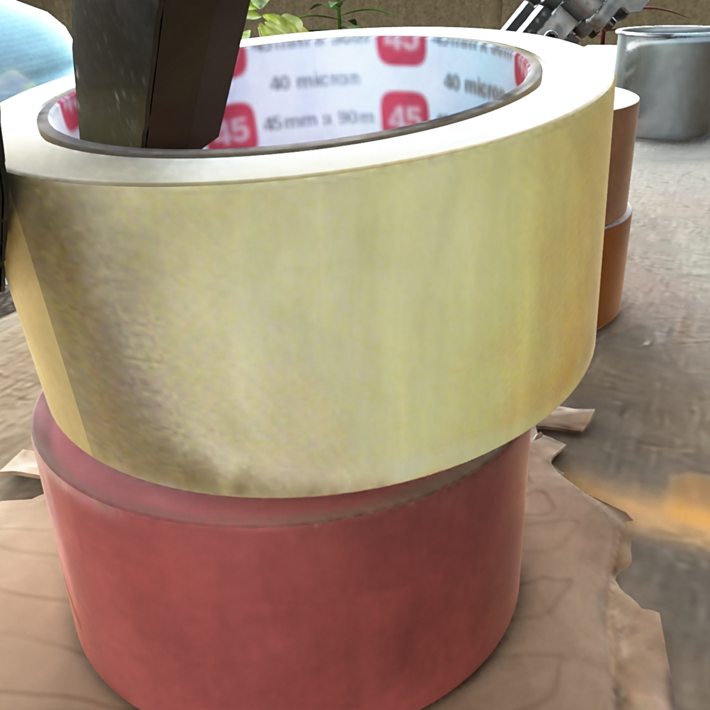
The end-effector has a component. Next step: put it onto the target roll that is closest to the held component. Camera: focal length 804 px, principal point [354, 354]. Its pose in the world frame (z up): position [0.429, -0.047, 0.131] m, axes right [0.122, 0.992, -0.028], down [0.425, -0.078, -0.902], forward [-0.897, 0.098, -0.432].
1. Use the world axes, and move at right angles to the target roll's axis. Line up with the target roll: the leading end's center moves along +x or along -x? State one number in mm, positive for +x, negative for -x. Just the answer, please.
-11.0
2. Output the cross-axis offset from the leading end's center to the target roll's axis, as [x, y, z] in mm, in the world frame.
[-11.0, -7.0, 0.0]
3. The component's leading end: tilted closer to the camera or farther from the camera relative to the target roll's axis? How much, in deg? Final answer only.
farther, 5 degrees
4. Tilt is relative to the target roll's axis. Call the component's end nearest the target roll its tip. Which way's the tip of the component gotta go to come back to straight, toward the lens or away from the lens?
Toward
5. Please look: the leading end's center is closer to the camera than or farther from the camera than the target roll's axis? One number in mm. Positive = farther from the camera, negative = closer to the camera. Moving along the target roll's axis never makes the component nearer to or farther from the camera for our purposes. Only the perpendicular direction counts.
-10.7
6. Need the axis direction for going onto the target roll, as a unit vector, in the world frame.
[0.00, 0.00, -1.00]
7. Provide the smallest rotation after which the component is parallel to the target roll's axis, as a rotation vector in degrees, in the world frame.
[-4, -4, 0]
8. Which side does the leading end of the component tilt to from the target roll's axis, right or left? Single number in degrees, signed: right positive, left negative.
4
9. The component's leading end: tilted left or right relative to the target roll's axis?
right
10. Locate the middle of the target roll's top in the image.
[286, 374]
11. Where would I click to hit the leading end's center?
[320, 326]
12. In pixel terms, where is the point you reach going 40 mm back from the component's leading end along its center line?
[294, 114]
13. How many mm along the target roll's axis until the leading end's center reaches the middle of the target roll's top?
15.2 mm
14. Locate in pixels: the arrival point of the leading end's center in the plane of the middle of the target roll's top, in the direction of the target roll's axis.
[323, 396]
